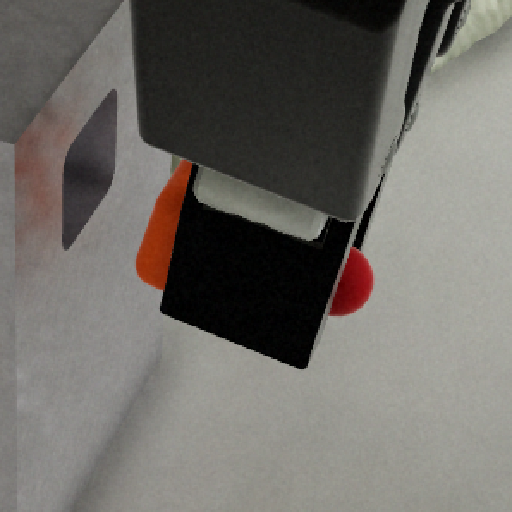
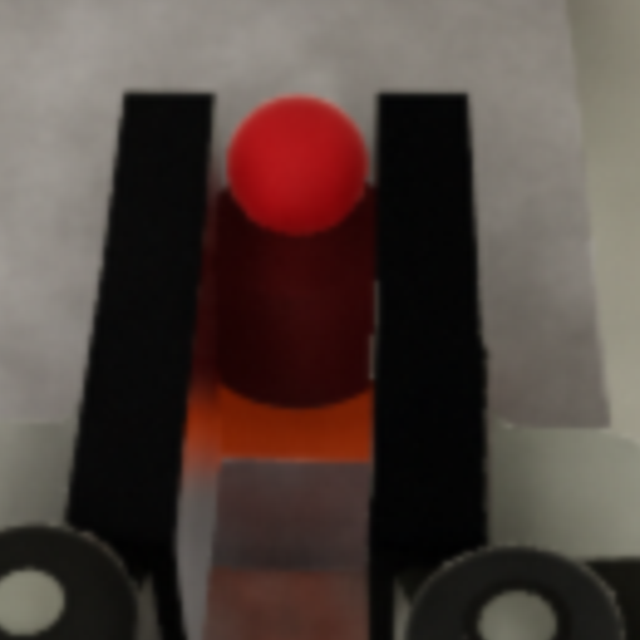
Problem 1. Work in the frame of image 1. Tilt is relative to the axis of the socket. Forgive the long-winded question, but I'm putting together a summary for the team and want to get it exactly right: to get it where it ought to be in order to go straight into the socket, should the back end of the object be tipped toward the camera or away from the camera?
Toward
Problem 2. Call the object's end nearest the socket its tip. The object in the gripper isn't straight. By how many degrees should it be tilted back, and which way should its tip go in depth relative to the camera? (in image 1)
9°, tip away from the camera
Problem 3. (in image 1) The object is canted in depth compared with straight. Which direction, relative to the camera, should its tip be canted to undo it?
Away from the camera
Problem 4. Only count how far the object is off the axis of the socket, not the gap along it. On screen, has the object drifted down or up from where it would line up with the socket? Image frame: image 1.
Down
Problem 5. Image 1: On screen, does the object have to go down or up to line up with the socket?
Up
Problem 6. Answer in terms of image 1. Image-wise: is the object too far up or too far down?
Too far down
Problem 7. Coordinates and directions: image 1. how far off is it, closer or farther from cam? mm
farther, 2 mm
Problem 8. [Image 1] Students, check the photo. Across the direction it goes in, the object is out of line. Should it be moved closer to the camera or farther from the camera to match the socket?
Closer
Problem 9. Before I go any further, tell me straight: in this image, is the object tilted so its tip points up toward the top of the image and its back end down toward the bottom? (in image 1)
Yes
